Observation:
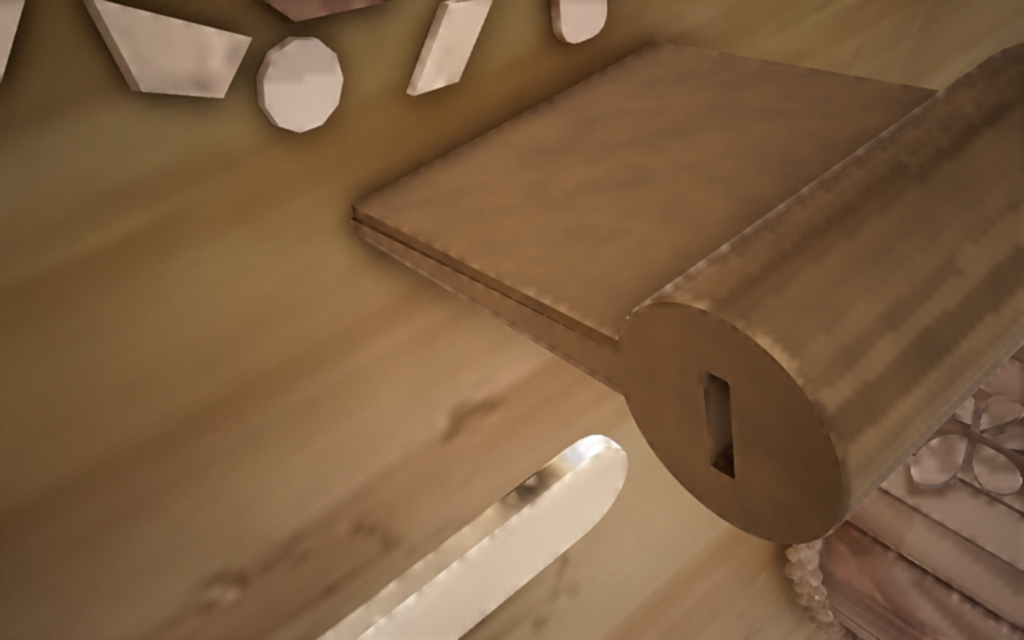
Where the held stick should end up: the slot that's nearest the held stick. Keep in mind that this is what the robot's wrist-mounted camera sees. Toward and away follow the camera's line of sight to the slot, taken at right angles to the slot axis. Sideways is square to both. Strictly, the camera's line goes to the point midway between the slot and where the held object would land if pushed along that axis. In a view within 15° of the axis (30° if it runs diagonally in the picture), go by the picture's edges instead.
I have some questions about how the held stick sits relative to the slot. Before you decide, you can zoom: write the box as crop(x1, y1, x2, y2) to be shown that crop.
crop(270, 90, 820, 640)
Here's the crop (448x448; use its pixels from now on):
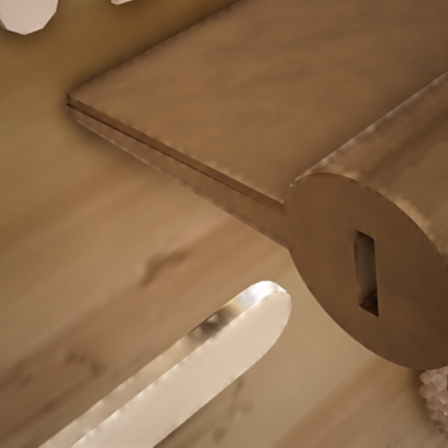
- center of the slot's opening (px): [365, 273]
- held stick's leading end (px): [285, 299]
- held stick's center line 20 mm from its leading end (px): [123, 427]
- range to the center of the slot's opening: 8.0 cm
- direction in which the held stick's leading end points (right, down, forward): [0.75, -0.50, 0.43]
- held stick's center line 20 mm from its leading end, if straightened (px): [125, 428]
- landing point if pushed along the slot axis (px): [335, 259]
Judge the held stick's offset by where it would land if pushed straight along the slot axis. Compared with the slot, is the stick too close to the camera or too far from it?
Too far
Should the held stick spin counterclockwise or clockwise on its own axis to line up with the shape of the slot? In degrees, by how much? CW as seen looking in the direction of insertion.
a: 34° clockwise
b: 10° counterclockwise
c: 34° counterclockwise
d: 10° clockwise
b
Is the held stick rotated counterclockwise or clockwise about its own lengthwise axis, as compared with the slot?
clockwise
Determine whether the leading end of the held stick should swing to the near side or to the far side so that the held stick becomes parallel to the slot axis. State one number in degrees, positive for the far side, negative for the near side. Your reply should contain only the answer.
+1
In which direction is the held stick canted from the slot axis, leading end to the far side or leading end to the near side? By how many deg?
near side, 1°
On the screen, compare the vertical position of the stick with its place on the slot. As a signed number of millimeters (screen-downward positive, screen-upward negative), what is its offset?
-3.0 mm
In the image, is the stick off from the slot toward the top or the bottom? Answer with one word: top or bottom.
top
